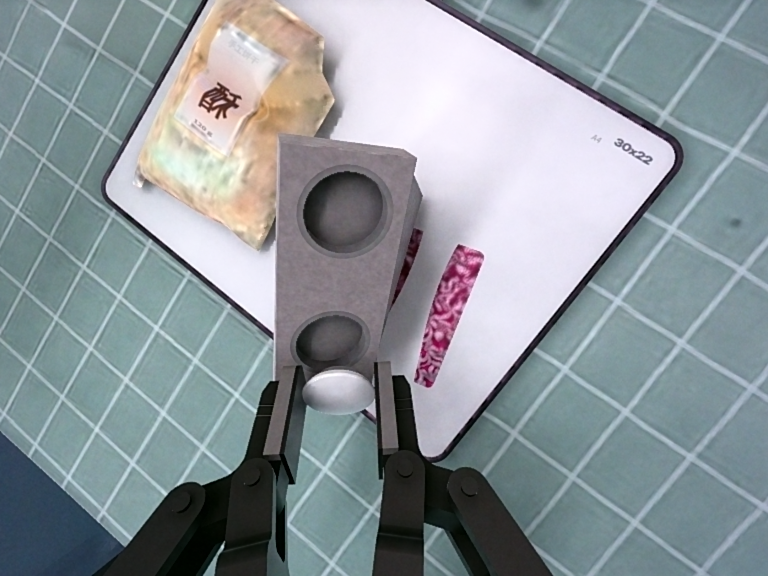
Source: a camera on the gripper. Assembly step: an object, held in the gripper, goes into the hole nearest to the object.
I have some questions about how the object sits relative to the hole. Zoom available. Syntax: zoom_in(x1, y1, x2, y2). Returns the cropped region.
zoom_in(240, 290, 400, 450)
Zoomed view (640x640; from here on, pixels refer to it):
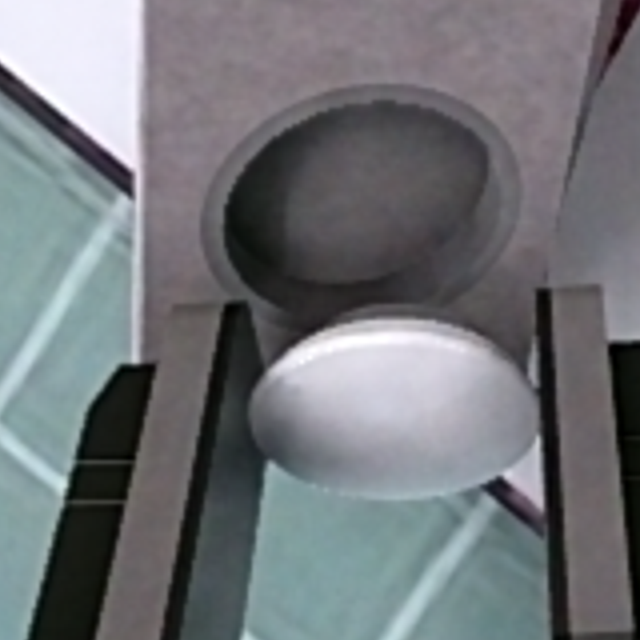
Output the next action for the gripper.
Swing the object's tail end 13° to the right and 8° nearer to the camera, pivoting on its leading end. Shift the object 8.6 mm nearer to the camera. Then guide it straight in.
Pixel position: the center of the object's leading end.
(399, 359)
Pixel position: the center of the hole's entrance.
(366, 216)
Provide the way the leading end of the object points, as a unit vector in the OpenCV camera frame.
[-0.05, -0.67, 0.74]
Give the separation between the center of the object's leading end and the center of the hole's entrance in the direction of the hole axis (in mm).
13.2 mm
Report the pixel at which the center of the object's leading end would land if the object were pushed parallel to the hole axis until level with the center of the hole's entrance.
(379, 273)
